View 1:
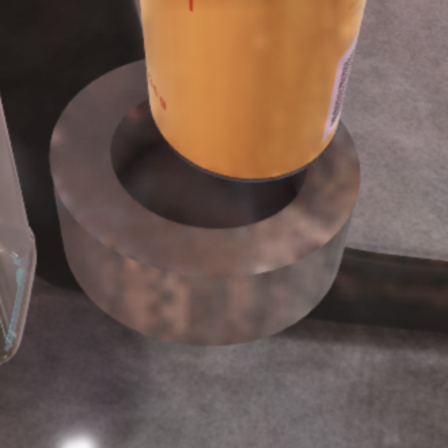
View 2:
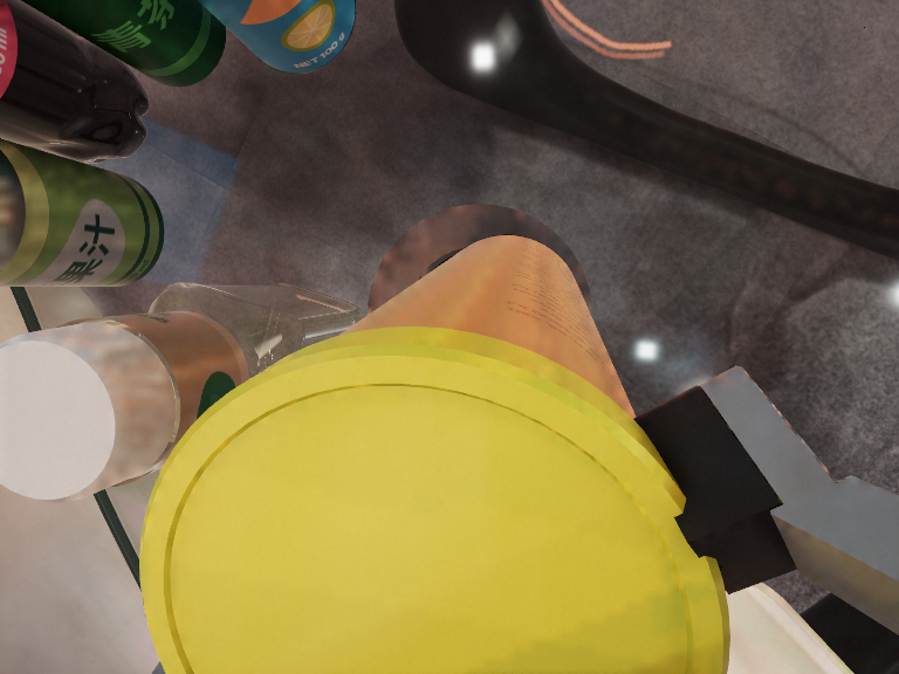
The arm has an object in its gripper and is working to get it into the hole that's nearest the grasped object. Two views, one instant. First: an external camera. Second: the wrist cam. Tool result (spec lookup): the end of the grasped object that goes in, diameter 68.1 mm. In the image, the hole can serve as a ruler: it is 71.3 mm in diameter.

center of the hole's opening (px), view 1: (211, 154)
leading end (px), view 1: (246, 103)
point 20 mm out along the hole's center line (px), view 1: (213, 113)
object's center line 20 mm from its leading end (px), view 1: (248, 66)
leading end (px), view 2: (506, 308)
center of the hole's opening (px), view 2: (477, 318)
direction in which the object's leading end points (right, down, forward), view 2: [0.16, -0.24, 0.96]
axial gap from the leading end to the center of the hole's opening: 1.73 cm
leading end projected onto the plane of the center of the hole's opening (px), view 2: (505, 307)
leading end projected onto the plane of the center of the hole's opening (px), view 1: (243, 138)
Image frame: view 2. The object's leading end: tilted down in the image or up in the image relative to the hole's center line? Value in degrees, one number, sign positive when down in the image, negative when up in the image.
-9
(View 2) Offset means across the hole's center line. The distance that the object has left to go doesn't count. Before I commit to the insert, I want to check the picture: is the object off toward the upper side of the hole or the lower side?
It's off toward the upper side in the picture.
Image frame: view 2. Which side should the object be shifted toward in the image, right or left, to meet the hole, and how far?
Left, 13.8 mm
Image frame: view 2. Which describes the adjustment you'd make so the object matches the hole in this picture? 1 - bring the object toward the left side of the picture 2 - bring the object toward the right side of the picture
1
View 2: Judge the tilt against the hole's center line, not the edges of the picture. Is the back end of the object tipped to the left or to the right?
left
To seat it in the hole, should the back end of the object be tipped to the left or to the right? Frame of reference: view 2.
right
